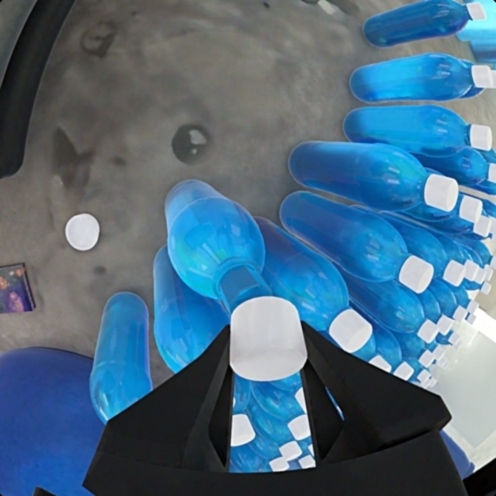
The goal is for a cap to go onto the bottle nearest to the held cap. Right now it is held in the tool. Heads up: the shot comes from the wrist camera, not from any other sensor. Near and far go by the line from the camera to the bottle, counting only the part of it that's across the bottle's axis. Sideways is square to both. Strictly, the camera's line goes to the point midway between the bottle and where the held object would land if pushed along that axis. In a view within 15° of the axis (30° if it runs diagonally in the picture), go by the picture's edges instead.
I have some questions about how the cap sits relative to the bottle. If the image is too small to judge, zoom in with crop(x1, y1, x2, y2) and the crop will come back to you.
crop(190, 240, 350, 400)
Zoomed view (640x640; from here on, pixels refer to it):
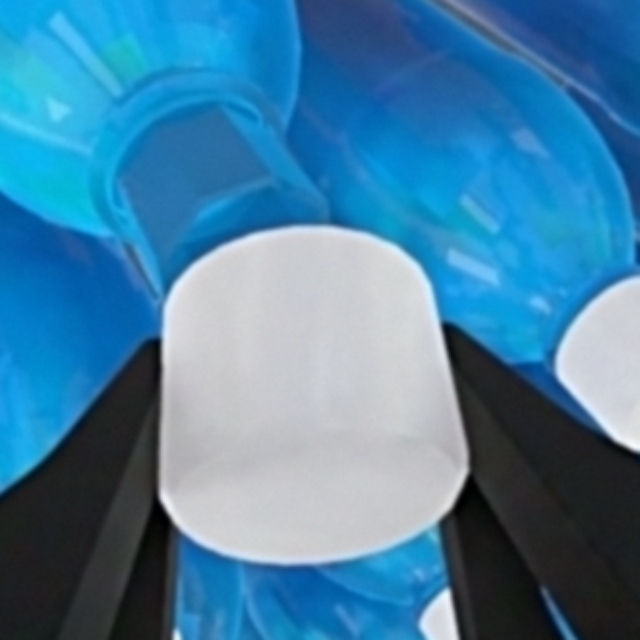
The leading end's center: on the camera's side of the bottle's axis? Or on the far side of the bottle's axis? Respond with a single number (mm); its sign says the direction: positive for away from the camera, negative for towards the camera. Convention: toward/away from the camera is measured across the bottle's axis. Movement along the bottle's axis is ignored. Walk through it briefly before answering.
Leading end at (299,320), bottle at (248,259)
Gap along the axis ≈ 17.7 mm
Pushed straight on, it lands at (244,237)
Its miss has a component of 21.0 px towards the camera
Scale that way ≈ 5.81 px/mm
Offset = 21.0 / 5.81 = 3.6 mm
Final answer: -3.6
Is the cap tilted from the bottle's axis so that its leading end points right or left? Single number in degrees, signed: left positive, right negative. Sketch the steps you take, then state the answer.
Leading end at (299,320)
20 mm back along its center line: (313,470)
If it were straight, that would be at (378,439)
The difference has a component of 71.9 px left
At about 10.05 px/mm, that's 71.9 / 10.05 = 7.2 mm
Its rear end leans asin(7.2 / 20) = 21° that way, so its leading end points right
Final answer: -21
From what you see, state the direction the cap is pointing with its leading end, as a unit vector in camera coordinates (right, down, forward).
[-0.03, -0.55, 0.83]
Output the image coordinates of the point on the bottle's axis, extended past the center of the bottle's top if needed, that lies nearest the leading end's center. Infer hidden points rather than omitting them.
(302,343)
